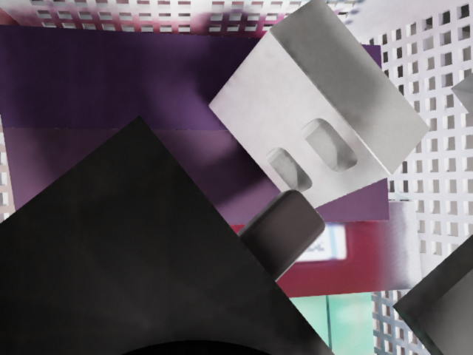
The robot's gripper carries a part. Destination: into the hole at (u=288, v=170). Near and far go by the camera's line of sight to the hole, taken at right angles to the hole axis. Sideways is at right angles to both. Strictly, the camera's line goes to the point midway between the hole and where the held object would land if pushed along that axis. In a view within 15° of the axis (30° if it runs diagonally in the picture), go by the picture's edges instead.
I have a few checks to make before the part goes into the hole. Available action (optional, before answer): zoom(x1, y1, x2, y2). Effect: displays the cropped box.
zoom(240, 110, 430, 300)
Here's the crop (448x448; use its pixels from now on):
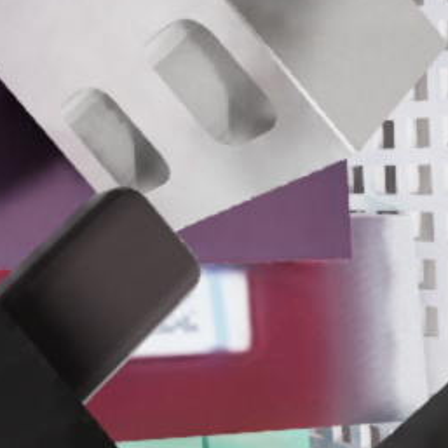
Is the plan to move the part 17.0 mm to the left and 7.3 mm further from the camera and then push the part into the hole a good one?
Yes. It's already straight, so go ahead.
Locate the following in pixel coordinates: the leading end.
(154, 229)
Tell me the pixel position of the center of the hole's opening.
(114, 141)
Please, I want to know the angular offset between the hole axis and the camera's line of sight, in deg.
55°
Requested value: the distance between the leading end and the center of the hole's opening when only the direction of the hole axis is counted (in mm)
12.8 mm
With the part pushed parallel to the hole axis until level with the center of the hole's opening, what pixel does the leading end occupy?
(194, 187)
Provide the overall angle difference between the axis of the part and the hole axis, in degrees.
3°
